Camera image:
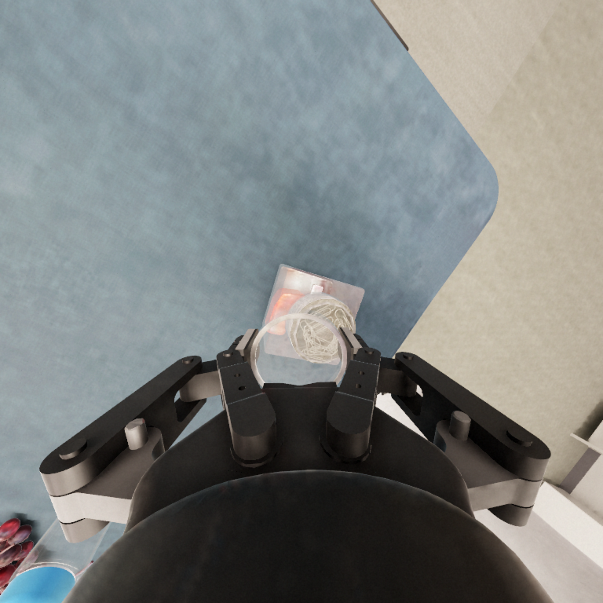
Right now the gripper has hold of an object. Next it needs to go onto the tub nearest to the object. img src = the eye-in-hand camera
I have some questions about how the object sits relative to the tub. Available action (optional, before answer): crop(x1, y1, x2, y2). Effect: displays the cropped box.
crop(170, 250, 390, 470)
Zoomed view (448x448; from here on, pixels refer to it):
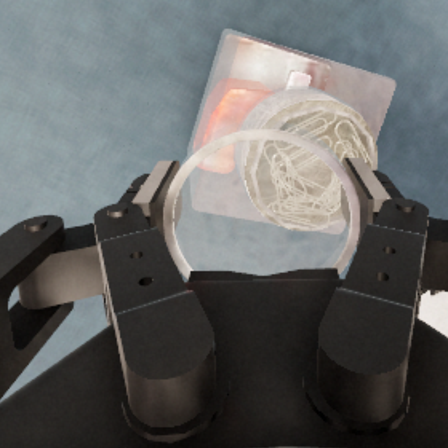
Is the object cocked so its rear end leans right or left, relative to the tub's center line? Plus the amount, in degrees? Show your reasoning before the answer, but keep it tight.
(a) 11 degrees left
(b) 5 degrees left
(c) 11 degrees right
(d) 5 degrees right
Leading end at (262, 206)
10 mm back along its center line: (262, 221)
If it were straight, that would be at (268, 221)
The difference has a component of 6.1 px left
At about 3.14 px/mm, that's 6.1 / 3.14 = 1.9 mm
Its rear end leans asin(1.9 / 10) = 11° that way, so its leading end points right
Answer: a
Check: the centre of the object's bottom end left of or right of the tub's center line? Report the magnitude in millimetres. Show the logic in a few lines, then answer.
Leading end at (262, 206), tub at (316, 171)
Gap along the axis ≈ 26.8 mm
Pushed straight on, it lands at (248, 176)
Its miss has a component of 68.5 px left
Scale that way ≈ 2.39 px/mm
Offset = 68.5 / 2.39 = 28.7 mm
Answer: 28.7 mm left
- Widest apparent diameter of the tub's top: 131 px
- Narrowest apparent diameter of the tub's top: 115 px
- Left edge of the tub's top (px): (251, 176)
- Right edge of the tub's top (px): (377, 165)
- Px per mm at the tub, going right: 2.3
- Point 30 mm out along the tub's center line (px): (345, 203)
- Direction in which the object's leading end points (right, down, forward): [-0.02, -0.22, 0.98]
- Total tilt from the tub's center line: 11 degrees
